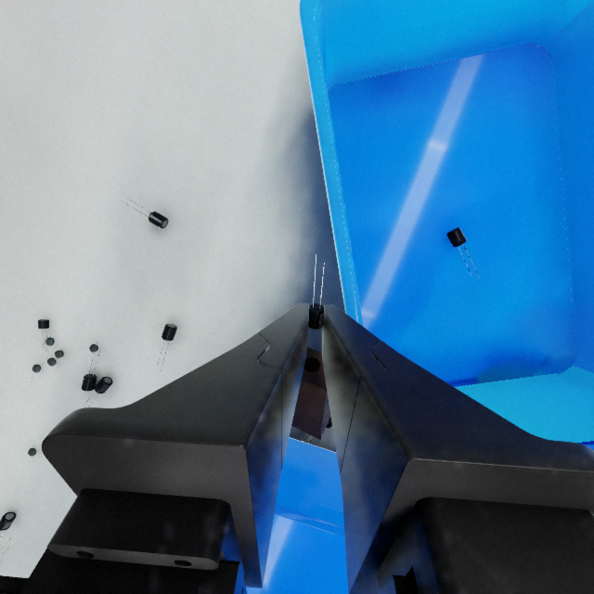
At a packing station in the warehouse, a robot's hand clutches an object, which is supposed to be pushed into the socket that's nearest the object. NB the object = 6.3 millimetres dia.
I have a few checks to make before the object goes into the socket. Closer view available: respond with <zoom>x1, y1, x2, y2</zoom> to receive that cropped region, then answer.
<zoom>220, 240, 400, 420</zoom>
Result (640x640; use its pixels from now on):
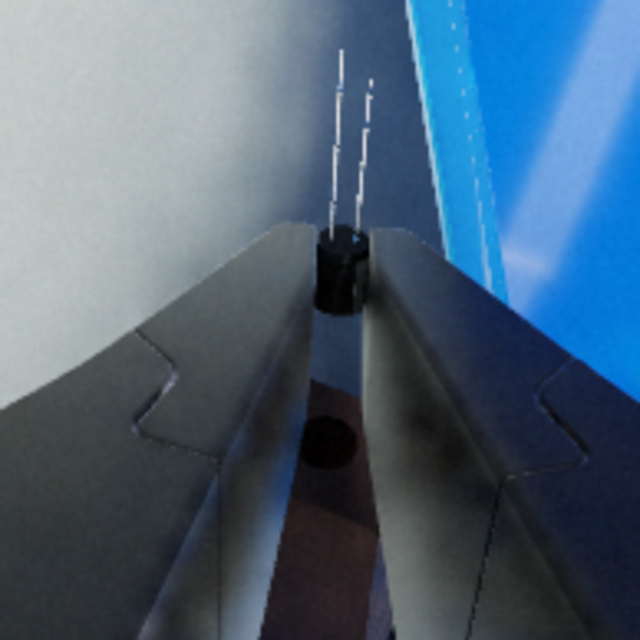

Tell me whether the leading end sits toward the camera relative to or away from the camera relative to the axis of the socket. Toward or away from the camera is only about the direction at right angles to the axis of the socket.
away

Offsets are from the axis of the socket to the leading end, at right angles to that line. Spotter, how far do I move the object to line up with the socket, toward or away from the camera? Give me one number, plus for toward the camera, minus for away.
+1.5 mm

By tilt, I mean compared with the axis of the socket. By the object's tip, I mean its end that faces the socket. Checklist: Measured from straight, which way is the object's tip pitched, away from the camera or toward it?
The tip is pitched 7° toward the camera.

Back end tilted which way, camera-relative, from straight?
Away from the camera.
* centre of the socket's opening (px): (326,442)
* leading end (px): (338,301)
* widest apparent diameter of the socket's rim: 65 px
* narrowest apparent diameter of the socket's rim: 53 px
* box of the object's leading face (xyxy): [308, 283, 368, 320]
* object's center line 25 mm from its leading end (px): (355,87)
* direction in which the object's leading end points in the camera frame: [-0.03, 0.84, 0.54]
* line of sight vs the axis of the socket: 38 degrees
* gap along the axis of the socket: 21.8 mm
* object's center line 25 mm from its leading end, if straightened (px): (352,104)
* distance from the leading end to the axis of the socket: 1.6 mm
